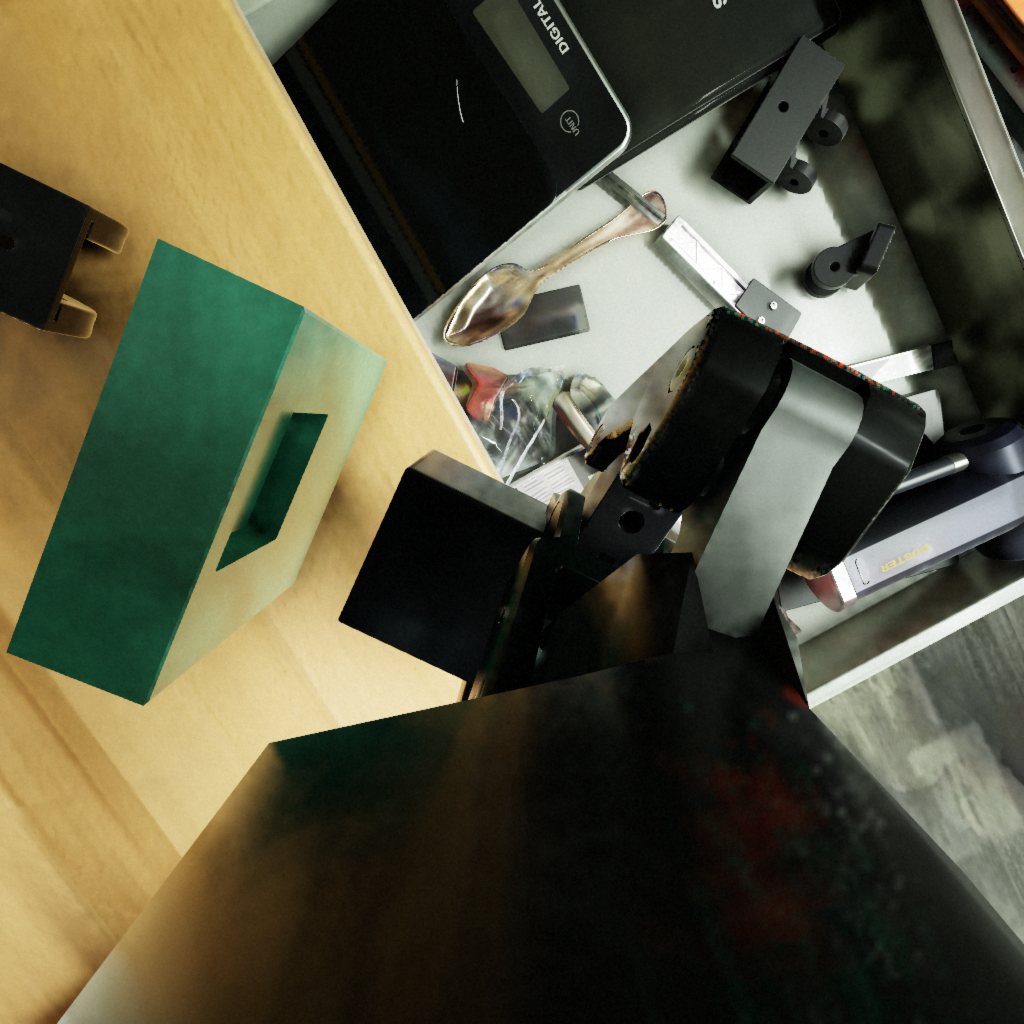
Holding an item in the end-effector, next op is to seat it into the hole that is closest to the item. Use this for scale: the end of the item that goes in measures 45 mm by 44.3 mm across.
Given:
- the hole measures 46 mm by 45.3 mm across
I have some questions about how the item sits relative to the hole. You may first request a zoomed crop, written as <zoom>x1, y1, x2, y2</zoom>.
<zoom>110, 320, 590, 800</zoom>
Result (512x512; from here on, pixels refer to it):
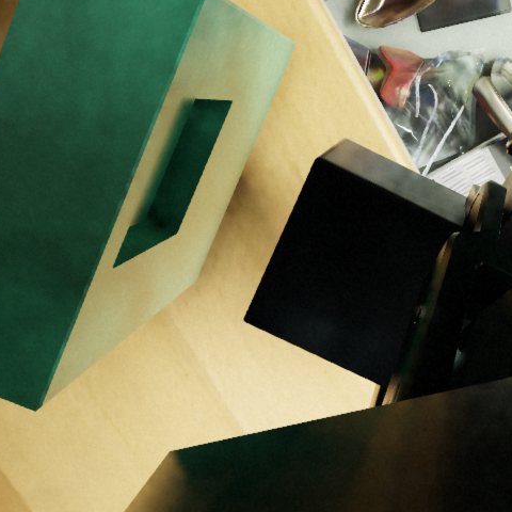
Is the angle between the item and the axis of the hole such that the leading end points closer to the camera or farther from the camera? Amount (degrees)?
0°
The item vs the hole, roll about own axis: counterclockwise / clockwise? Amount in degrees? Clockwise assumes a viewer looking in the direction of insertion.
4° counterclockwise
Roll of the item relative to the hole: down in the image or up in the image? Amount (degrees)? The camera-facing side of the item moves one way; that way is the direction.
4° down
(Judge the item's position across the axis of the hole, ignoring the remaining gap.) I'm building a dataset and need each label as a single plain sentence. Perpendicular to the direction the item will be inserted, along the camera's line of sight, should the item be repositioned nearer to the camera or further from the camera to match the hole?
It should be repositioned further from the camera.
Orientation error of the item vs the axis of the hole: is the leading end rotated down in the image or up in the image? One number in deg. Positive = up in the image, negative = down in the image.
1
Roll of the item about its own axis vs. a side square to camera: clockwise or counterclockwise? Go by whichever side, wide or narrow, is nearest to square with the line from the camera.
counterclockwise
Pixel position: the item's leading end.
[296, 218]
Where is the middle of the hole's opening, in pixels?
[179, 175]
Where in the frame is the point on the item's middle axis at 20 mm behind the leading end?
[365, 250]
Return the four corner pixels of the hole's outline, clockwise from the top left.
[181, 97], [233, 100], [177, 233], [111, 269]
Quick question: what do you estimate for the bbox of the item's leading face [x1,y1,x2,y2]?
[240, 135, 341, 321]
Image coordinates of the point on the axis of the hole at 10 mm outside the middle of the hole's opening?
[213, 190]
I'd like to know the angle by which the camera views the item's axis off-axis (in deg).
85
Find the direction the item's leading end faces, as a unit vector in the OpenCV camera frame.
[-0.90, -0.43, -0.09]
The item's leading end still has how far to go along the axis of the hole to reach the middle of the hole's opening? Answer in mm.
34 mm
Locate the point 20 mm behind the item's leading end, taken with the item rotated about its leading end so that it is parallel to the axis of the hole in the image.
[365, 249]
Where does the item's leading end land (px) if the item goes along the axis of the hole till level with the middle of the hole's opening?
[173, 165]
